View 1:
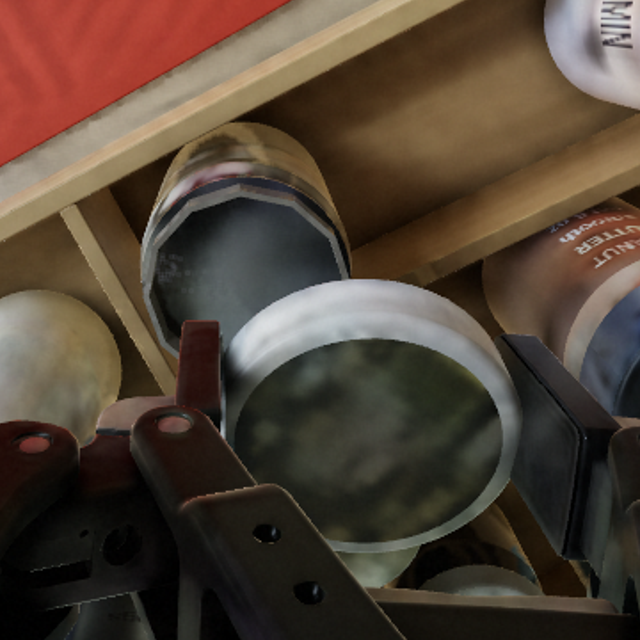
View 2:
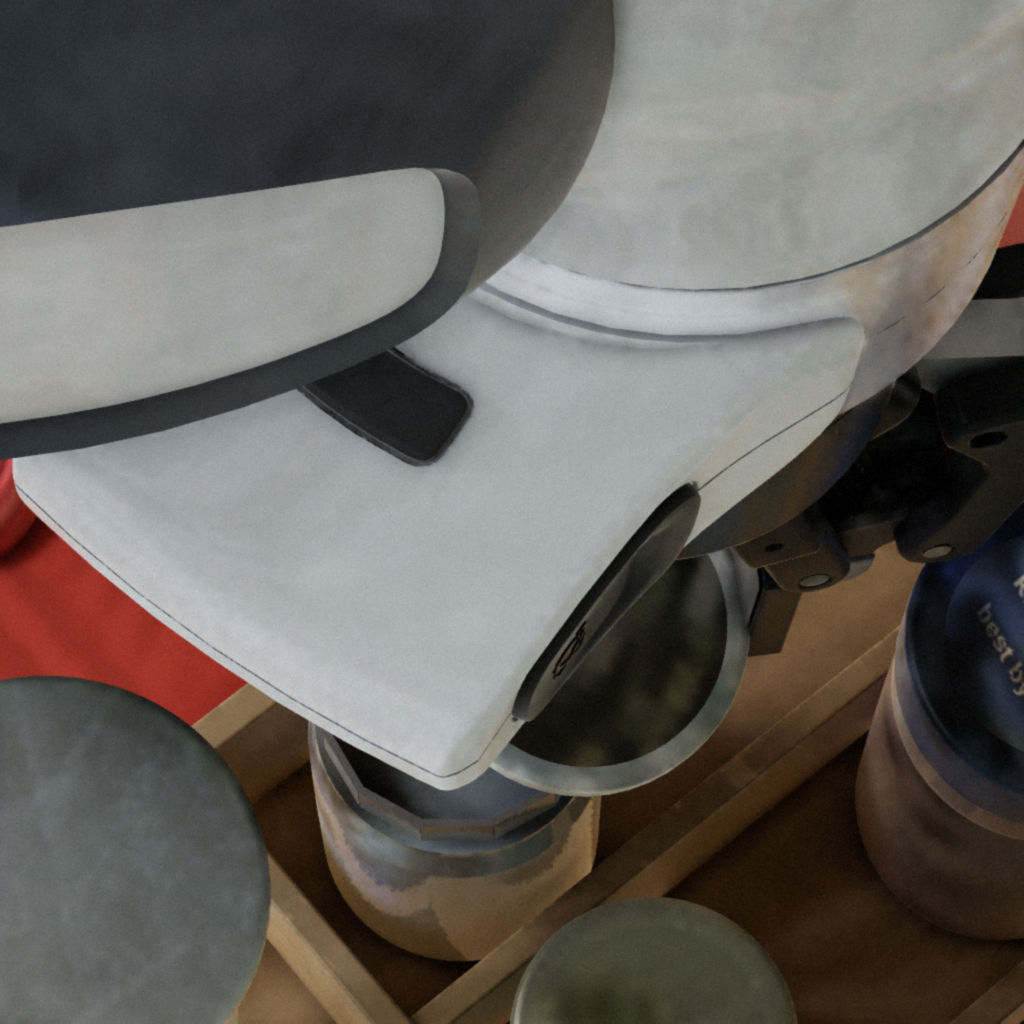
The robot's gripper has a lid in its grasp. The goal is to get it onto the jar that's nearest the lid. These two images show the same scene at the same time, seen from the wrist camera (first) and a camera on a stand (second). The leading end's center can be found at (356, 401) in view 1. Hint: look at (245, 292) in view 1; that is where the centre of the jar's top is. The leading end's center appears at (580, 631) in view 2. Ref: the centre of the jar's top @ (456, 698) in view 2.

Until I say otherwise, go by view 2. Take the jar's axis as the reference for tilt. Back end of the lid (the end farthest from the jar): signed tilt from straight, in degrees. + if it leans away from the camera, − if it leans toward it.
-14°
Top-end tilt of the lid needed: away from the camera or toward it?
The top end needs tilting 14° away from the camera.
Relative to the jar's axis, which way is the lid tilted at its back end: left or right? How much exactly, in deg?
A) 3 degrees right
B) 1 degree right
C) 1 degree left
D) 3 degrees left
A
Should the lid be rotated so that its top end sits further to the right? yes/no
no
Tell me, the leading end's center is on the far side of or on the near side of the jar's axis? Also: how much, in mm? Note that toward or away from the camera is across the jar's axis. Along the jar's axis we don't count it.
Near side, 2.6 mm
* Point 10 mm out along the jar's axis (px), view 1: (246, 307)
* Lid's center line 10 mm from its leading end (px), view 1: (363, 439)
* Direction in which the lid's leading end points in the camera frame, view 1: [0.07, -0.43, 0.90]
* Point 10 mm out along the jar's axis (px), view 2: (455, 679)
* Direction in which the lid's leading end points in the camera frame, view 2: [-0.05, 0.15, 0.99]
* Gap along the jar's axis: 40.8 mm
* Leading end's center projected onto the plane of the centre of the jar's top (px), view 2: (576, 712)
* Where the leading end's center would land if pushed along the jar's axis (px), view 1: (332, 321)
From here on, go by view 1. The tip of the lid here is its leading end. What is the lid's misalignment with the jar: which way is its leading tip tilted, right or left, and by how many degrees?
Right, 3 degrees
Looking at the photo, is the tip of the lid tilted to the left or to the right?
To the right.
